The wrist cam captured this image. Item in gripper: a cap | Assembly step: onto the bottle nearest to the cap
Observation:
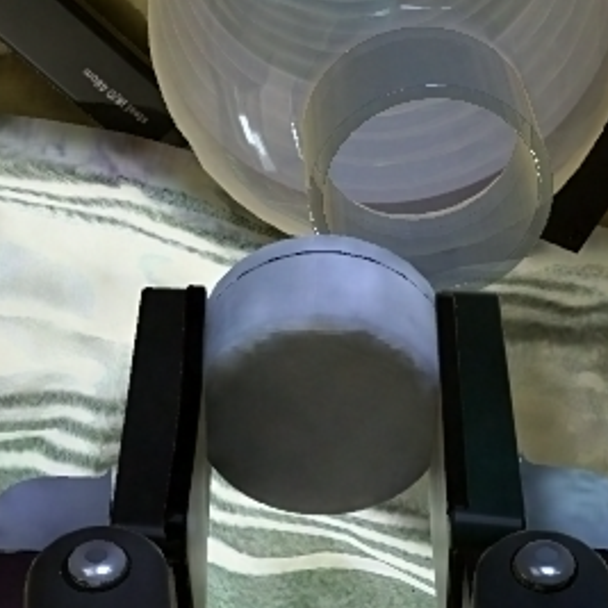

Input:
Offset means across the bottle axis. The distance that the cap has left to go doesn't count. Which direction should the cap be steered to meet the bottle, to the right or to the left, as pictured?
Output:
It should be steered to the right.
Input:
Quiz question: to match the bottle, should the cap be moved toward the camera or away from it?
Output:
Toward it
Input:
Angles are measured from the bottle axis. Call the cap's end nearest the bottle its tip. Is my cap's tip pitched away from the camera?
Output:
No.
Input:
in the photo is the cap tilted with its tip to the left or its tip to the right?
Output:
right
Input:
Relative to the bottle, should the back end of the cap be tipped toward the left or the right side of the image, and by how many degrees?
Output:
Toward the right side, 4 degrees
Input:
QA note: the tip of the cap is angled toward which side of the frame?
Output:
Right
